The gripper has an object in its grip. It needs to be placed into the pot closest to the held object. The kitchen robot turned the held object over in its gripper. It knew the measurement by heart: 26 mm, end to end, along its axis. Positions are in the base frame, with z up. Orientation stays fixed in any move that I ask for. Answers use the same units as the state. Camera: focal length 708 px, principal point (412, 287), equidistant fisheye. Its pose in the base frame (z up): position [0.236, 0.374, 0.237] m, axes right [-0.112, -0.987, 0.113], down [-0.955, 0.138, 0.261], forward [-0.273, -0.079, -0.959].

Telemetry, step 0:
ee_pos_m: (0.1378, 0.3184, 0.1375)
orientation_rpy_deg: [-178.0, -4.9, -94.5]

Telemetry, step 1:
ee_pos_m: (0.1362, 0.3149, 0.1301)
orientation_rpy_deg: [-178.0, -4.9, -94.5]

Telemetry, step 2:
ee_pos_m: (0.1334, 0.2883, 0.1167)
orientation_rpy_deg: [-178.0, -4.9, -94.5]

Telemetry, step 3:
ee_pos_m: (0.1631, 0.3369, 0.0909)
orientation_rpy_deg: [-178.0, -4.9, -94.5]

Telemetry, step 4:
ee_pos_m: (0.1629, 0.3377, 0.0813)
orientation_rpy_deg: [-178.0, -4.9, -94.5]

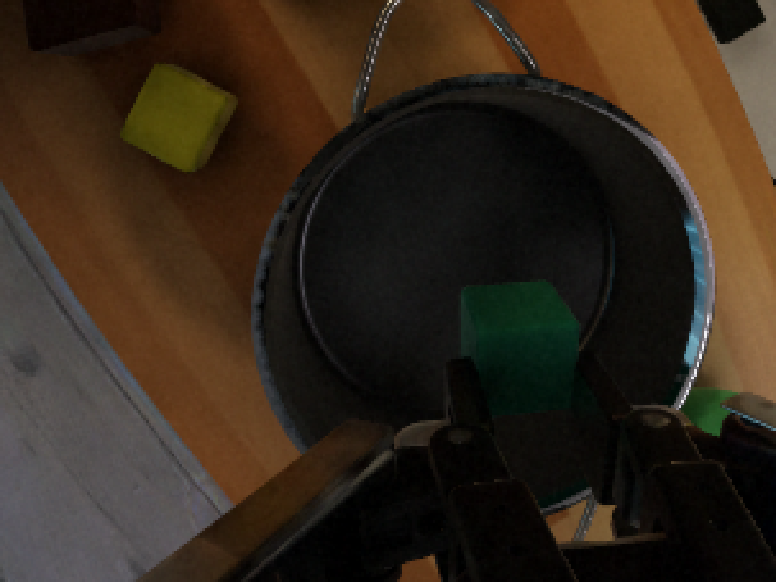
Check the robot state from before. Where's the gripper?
(0.1629, 0.3377, 0.0813)
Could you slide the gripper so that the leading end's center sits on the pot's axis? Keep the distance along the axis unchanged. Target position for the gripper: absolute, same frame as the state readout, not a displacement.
(0.1621, 0.3385, 0.0813)
